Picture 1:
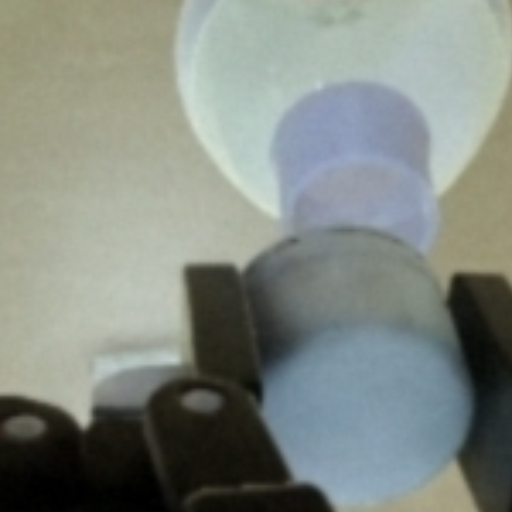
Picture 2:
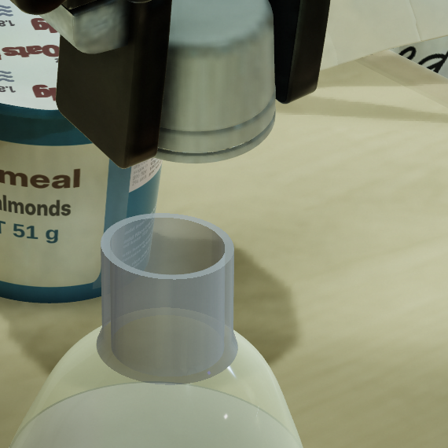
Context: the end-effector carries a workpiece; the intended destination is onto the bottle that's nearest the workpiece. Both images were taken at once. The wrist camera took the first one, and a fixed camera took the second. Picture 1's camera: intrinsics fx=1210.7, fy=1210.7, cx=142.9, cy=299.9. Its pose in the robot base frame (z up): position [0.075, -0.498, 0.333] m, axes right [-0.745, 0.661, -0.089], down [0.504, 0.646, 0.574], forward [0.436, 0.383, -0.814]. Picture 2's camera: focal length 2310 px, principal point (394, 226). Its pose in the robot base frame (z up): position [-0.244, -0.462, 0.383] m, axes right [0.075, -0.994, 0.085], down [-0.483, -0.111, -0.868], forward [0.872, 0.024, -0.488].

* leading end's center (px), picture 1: (331, 319)
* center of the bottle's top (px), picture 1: (359, 222)
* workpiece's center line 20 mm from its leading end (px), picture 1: (352, 399)
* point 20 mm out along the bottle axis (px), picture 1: (367, 294)
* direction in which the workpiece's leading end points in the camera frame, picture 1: [0.00, -0.50, 0.87]
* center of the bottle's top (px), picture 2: (167, 245)
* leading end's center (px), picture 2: (191, 115)
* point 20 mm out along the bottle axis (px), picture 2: (171, 150)
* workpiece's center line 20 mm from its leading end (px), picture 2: (194, 22)
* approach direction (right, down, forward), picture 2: [-0.08, 0.87, 0.49]
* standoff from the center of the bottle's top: 25.2 mm
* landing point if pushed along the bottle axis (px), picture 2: (185, 234)
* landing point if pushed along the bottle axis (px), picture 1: (325, 226)
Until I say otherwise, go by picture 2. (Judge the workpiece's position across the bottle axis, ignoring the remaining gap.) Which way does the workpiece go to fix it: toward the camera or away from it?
Toward the camera, 4.2 mm.
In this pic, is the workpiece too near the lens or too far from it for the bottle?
Too far
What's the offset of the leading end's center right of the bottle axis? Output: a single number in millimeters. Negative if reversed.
3.3
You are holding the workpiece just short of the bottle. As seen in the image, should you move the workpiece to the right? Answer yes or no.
No
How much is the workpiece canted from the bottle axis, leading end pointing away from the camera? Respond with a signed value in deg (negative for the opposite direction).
7
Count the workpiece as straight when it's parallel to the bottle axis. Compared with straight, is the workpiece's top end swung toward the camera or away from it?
The top end is swung toward the camera.
